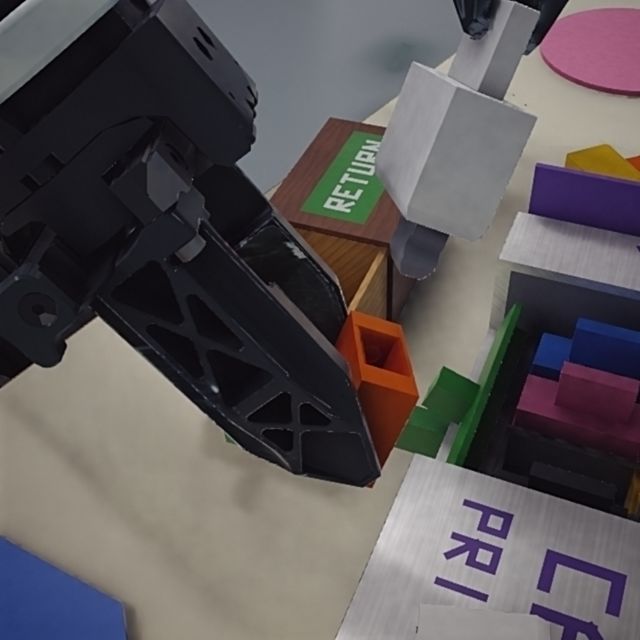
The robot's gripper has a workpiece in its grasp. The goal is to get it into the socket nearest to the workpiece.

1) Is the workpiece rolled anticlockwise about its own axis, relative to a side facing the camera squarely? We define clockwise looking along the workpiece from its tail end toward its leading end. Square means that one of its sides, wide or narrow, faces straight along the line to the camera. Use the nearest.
Yes
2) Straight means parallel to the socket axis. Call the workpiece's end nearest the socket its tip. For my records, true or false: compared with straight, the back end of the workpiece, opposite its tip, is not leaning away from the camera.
False
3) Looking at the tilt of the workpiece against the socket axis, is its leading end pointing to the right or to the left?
Right
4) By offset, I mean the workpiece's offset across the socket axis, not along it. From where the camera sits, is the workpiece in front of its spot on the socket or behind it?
in front
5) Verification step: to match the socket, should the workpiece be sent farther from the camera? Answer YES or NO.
YES
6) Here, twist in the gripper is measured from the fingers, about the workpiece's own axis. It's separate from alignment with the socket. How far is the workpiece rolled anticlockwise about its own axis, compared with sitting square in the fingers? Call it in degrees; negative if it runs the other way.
0
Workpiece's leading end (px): (405, 268)
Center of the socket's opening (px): (382, 351)
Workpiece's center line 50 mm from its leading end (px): (498, 49)
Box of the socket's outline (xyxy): [359, 327, 407, 375]
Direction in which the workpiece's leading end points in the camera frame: [-0.34, 0.88, 0.33]
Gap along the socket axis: 2.15 cm
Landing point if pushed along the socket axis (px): (368, 346)
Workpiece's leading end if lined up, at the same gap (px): (420, 273)
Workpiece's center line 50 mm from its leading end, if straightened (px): (509, 55)
